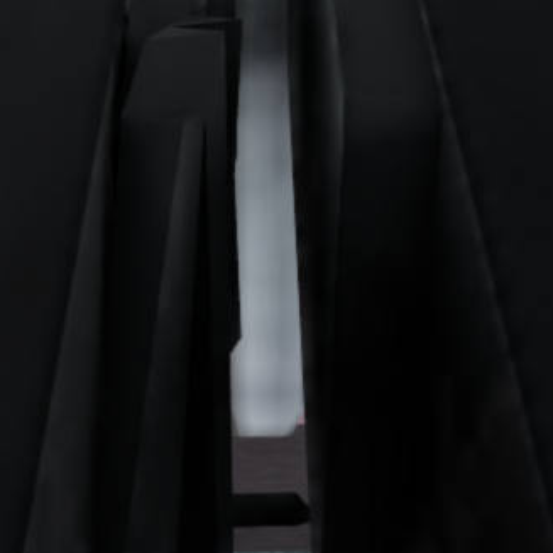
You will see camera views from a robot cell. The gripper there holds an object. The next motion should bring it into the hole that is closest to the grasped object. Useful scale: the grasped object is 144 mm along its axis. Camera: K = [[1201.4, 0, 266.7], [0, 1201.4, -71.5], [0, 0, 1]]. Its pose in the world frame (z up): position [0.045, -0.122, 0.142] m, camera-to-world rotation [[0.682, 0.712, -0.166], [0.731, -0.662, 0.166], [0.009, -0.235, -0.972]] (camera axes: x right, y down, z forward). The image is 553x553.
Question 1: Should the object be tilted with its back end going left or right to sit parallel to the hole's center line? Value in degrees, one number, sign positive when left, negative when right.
1
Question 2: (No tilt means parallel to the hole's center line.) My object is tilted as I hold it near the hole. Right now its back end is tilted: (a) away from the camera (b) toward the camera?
b
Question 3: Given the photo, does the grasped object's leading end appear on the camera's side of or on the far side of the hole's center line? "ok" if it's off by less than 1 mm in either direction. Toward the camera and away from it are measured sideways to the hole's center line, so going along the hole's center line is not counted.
ok
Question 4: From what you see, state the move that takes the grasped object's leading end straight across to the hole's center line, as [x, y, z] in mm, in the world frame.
[-0.4, -0.5, 0.2]
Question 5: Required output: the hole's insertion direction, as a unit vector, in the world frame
[0.71, -0.64, -0.29]
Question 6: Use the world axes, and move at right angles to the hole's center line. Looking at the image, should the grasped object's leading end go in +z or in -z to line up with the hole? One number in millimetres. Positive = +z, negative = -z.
0
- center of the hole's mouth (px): (248, 509)
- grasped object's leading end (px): (256, 425)
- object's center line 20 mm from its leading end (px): (258, 167)
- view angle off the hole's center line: 61 degrees
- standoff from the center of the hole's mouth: 6 mm
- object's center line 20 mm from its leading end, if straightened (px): (253, 163)
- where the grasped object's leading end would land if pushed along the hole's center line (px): (257, 508)
